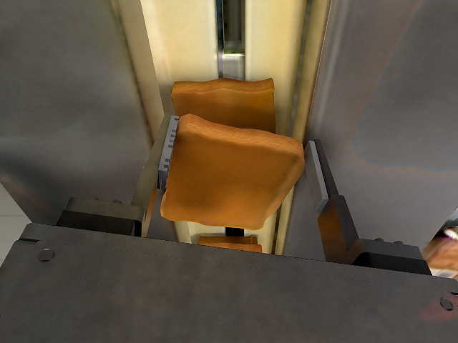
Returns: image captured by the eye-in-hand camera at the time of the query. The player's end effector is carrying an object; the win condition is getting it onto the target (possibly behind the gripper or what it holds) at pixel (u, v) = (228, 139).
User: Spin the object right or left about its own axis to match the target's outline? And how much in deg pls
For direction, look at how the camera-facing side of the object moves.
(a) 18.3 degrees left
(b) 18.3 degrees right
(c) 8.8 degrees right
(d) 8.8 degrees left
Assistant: a
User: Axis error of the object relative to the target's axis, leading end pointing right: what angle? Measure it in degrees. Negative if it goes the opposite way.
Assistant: 1.3
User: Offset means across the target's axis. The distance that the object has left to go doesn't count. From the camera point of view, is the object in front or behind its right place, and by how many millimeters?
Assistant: Behind, 4.9 mm
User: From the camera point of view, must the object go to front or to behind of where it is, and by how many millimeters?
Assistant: To front, 4.9 mm
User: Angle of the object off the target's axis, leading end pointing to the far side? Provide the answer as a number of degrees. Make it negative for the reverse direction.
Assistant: -3.4
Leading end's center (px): x=226, y=175
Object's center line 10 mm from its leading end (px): x=226, y=187
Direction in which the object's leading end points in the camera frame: [0.05, -0.78, 0.63]
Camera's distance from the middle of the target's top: 24.1 cm
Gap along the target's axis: 28.3 mm
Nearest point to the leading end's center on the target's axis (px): x=227, y=169
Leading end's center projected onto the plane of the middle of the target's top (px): x=228, y=144
